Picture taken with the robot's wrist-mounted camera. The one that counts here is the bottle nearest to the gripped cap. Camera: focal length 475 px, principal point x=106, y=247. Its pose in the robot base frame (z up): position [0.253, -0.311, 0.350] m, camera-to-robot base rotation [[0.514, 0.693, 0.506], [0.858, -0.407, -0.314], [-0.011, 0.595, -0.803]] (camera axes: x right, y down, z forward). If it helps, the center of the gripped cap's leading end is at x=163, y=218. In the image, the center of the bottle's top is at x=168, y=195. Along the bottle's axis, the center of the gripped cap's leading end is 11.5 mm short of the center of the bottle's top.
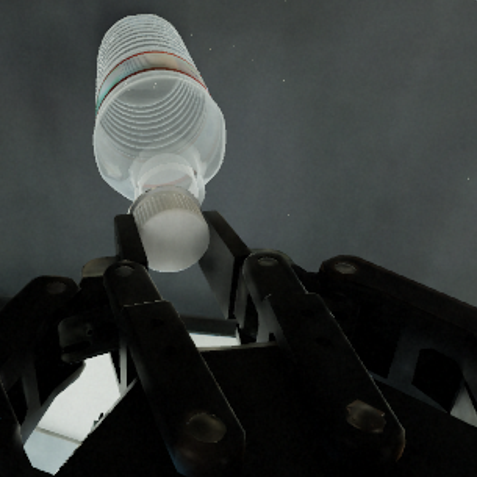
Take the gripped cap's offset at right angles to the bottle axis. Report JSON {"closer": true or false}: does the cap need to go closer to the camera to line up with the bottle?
{"closer": true}
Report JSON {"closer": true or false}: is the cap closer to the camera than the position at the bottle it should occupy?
{"closer": false}
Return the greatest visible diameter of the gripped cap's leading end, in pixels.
76 px
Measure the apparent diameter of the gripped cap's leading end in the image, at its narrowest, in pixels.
63 px
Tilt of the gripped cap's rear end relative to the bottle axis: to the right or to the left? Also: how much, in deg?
Right, 6 deg
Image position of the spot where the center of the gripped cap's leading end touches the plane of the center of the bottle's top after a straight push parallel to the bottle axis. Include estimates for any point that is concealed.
x=161, y=201
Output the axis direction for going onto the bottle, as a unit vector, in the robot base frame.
[0.00, 0.00, -1.00]
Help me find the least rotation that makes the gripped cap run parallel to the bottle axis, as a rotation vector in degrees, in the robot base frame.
[6, -1, 0]
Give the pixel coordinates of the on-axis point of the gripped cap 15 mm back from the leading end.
x=172, y=241
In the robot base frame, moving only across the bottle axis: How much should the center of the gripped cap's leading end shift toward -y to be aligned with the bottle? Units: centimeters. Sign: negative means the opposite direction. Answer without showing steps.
-0.37
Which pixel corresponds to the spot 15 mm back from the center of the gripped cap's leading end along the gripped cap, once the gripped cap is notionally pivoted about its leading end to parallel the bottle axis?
x=167, y=242
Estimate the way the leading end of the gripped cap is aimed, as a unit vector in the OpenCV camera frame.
[-0.09, -0.56, 0.83]
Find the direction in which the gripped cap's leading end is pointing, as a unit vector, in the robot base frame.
[-0.02, -0.11, -0.99]
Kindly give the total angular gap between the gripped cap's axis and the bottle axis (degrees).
6 deg
